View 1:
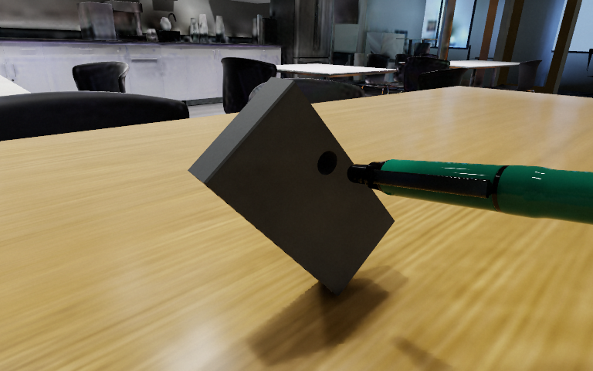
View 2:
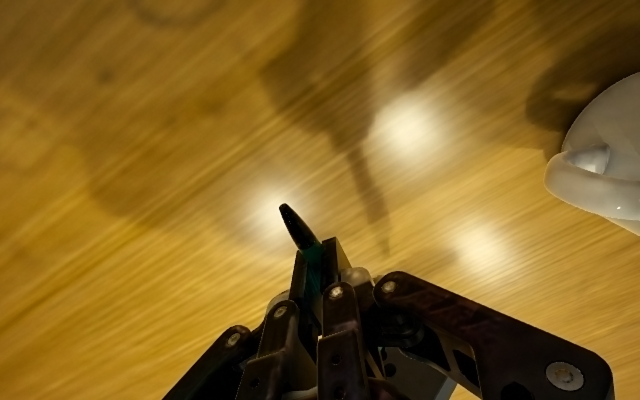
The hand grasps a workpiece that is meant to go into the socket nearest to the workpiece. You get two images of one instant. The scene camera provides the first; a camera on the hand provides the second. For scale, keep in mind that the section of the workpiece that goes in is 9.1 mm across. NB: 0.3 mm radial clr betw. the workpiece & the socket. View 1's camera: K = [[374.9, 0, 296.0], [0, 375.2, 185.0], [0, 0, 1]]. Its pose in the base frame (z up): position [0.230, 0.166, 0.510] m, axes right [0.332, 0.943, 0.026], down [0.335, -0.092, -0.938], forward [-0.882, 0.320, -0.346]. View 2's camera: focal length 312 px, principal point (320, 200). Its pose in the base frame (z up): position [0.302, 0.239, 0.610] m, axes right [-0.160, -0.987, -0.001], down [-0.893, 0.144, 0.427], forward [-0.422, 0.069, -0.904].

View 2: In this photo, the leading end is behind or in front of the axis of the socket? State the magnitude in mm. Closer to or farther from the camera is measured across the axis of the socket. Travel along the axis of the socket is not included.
In front, 0.2 mm
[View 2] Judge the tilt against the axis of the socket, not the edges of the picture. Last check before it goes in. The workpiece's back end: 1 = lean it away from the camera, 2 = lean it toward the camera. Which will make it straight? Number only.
1
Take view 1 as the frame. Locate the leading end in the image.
(351, 173)
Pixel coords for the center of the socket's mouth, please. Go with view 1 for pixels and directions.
(327, 163)
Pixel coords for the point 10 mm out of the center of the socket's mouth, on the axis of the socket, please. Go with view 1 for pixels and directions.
(344, 170)
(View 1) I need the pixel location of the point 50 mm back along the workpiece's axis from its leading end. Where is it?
(489, 187)
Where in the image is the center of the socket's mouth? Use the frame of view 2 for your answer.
(389, 370)
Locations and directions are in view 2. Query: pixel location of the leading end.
(382, 356)
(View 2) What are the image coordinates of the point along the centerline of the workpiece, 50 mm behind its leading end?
(357, 318)
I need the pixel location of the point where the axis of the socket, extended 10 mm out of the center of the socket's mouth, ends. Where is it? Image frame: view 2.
(384, 360)
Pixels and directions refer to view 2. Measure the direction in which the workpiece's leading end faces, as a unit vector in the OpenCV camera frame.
[0.40, 0.72, 0.57]
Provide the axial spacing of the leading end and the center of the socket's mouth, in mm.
14.3 mm
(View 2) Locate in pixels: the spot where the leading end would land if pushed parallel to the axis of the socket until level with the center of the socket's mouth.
(390, 370)
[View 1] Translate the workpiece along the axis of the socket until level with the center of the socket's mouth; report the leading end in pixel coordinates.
(326, 162)
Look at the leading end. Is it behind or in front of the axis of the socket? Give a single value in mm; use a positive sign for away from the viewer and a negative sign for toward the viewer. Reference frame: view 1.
-0.4
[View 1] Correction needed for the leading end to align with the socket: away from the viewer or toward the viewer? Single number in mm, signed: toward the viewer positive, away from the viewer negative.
-0.4
